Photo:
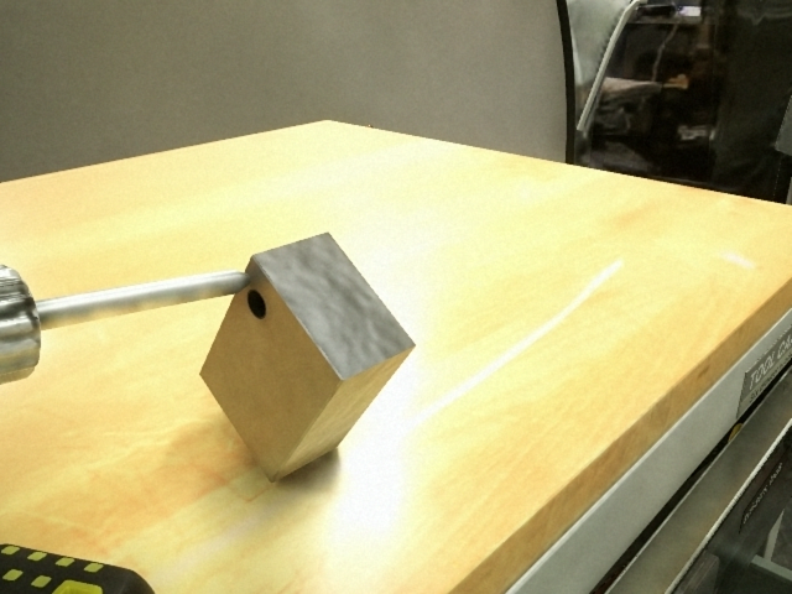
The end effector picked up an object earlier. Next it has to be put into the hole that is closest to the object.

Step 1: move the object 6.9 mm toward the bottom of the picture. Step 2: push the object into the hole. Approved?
Not yet. Swing the object's back end 8° toward the bottom of the picture and 4° to the far side, pivoting on its leading end. Then make that move, and guide it straight in.
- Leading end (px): (247, 279)
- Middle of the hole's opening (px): (256, 304)
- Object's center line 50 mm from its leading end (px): (53, 308)
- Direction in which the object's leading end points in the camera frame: [0.68, -0.14, 0.72]
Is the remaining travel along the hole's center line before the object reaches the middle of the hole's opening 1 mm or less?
Yes
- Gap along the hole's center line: 0.4 mm
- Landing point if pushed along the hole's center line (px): (248, 279)
